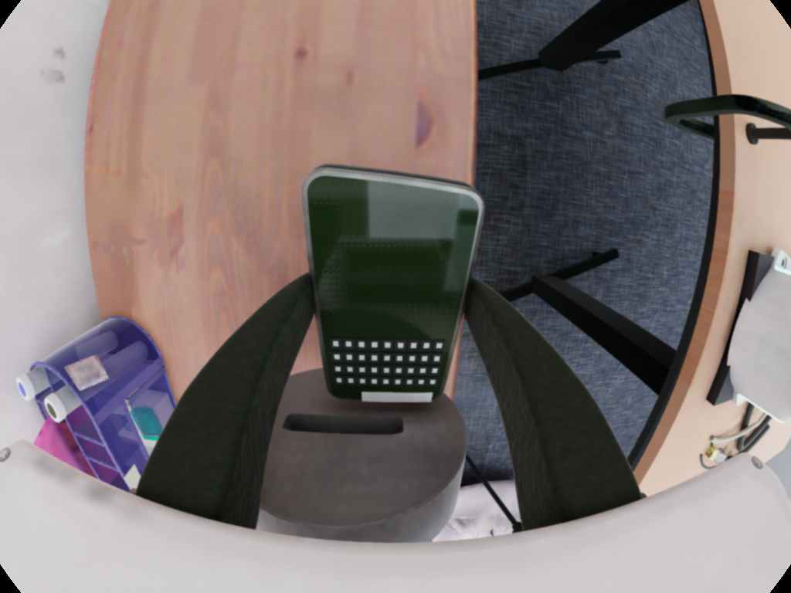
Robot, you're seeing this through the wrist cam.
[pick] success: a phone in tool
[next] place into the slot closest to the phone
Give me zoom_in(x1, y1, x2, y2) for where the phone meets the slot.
zoom_in(200, 140, 570, 510)
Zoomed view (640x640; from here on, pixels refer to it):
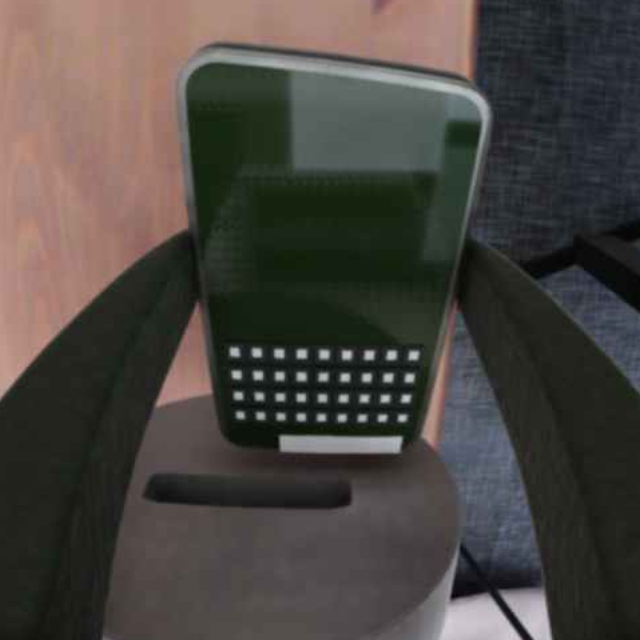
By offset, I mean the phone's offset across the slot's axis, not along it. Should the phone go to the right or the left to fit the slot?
It should go to the left.
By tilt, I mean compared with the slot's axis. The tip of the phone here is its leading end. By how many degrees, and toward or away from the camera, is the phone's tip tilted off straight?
15 degrees, away from the camera.
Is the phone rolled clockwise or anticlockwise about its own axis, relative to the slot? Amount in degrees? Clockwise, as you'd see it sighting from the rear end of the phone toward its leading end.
Anticlockwise, 1°
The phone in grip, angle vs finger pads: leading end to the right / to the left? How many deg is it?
Right, 1°
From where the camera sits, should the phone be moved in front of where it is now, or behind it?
in front
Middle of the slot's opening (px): [246, 491]
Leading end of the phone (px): [322, 439]
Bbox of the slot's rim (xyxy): [144, 472, 352, 508]
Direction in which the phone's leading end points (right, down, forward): [-0.02, 0.85, 0.53]
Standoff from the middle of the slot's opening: 9.3 mm
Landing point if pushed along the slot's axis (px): [322, 465]
